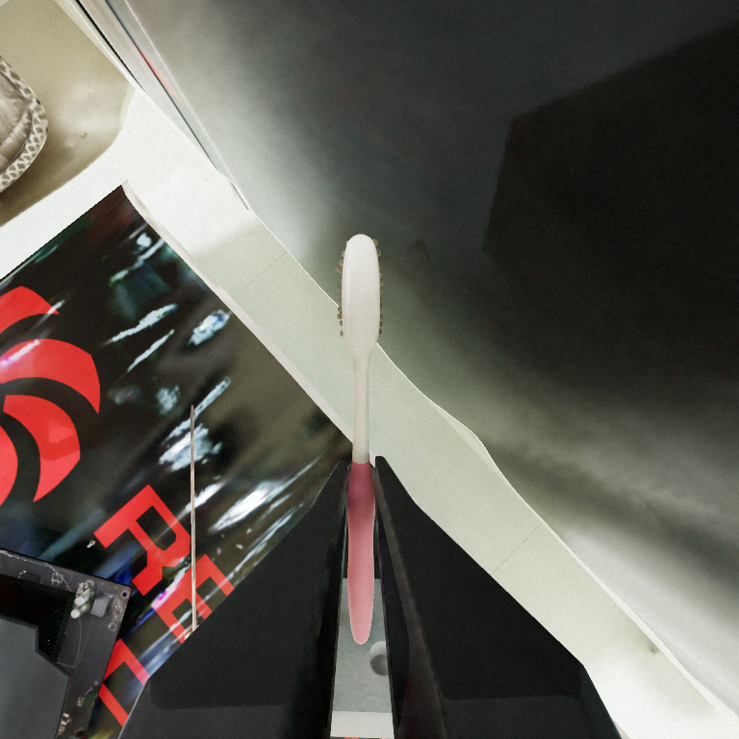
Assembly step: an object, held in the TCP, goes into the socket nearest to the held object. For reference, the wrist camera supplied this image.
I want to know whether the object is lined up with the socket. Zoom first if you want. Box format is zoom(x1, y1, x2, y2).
zoom(300, 600, 410, 710)
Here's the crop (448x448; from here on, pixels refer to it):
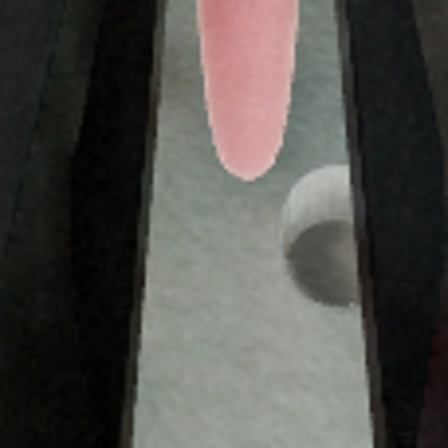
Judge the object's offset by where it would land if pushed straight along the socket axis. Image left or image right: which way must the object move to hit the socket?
Image right
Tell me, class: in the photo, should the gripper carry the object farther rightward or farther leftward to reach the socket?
It should carry it farther rightward.
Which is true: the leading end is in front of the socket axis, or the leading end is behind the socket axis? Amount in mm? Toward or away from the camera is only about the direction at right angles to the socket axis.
Behind, 2.7 mm
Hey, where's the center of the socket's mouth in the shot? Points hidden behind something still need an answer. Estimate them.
(340, 233)
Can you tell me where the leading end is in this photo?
(248, 167)
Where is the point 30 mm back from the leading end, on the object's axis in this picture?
(247, 7)
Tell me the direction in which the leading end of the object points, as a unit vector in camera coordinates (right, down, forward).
[-0.01, 0.94, 0.35]
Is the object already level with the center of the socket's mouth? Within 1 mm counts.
No
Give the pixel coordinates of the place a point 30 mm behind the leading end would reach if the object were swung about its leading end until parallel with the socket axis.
(245, 1)
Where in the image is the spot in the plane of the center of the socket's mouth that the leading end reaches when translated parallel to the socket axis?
(248, 204)
